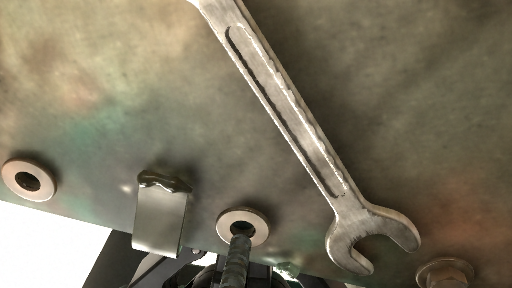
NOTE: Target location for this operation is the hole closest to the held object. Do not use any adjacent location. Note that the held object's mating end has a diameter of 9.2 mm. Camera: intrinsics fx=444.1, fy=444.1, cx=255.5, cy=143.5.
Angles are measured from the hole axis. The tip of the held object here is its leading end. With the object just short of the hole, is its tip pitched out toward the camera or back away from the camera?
Back away from the camera

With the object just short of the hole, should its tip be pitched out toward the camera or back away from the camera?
Out toward the camera

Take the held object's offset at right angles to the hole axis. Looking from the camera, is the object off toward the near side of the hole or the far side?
Far side
